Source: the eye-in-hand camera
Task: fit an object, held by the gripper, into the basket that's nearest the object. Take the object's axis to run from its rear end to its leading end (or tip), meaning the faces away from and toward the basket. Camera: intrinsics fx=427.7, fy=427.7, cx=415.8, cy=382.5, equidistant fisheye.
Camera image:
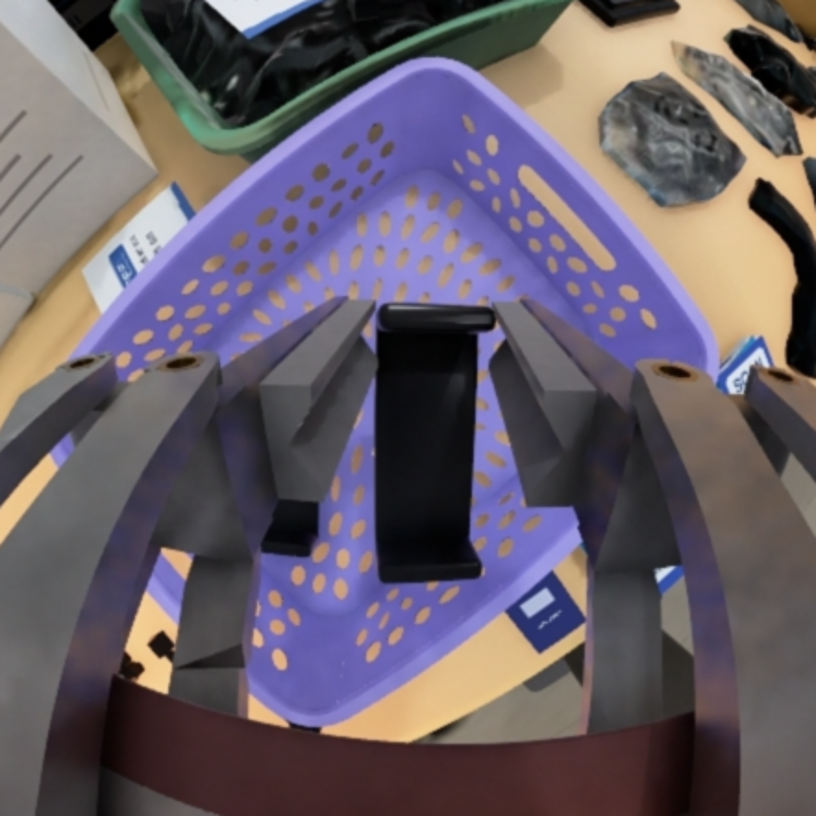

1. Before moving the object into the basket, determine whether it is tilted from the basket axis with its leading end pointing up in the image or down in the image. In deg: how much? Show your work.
Leading end at (423, 436)
20 mm back along its center line: (435, 453)
If it were straight, that would be at (428, 444)
The difference has a component of 8.8 px down in the image
At about 3.87 px/mm, that's 8.8 / 3.87 = 2.3 mm
Its rear end leans asin(2.3 / 20) = 7° that way, so its leading end points up in the image
Final answer: 7 degrees up

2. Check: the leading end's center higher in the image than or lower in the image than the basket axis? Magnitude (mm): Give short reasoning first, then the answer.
Leading end at (423, 436), basket at (361, 392)
Gap along the axis ≈ 7.7 mm
Pushed straight in, it lands at (422, 434)
Its miss has a component of 41.7 px down in the image
Scale that way ≈ 3.14 px/mm
Offset = 41.7 / 3.14 = 13.3 mm
Final answer: 13.3 mm lower
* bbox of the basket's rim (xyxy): [40, 56, 720, 727]
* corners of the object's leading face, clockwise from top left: (375, 308), (476, 311), (466, 547), (374, 551)
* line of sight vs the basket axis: 5 degrees
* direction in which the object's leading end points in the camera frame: [-0.12, -0.09, 0.99]
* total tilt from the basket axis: 8 degrees
